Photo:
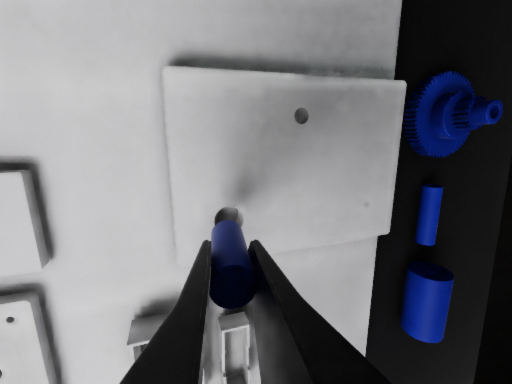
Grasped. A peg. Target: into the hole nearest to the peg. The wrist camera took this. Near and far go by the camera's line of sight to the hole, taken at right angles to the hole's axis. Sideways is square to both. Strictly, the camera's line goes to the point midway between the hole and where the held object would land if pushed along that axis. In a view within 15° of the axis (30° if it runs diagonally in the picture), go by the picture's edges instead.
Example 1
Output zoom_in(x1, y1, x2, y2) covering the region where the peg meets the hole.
zoom_in(160, 180, 290, 310)
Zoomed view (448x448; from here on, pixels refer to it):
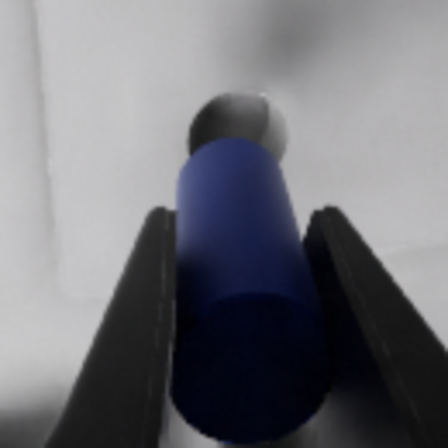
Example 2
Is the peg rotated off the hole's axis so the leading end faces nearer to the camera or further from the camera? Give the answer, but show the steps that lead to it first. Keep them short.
If it were straight, the peg would be seen about 25° from end-on
It's seen about 20° from end-on
Its tail end leans 25 - 20 = 5° nearer to the camera, so its leading end points further from the camera
Answer: Further
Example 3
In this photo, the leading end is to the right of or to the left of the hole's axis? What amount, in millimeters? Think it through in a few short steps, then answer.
Leading end at (231, 188), hole at (239, 139)
Gap along the axis ≈ 19.7 mm
Pushed straight in, it lands at (207, 145)
Its miss has a component of 30.4 px to the left
Scale that way ≈ 6.04 px/mm
Offset = 30.4 / 6.04 = 5.0 mm
Answer: 5.0 mm left
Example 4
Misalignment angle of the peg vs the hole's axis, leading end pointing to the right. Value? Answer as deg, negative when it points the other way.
7
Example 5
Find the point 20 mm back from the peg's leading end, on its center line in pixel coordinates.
(237, 244)
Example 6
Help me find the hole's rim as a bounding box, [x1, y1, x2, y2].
[189, 91, 287, 186]
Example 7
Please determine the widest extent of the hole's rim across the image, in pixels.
103
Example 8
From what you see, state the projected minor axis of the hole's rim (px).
93
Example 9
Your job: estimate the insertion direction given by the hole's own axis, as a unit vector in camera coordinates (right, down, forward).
[-0.31, -0.21, 0.93]
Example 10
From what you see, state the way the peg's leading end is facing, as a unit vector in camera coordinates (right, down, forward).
[-0.15, -0.19, 0.97]
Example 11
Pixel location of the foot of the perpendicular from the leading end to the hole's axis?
(267, 181)
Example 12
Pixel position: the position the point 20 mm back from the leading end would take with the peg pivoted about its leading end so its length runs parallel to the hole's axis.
(263, 246)
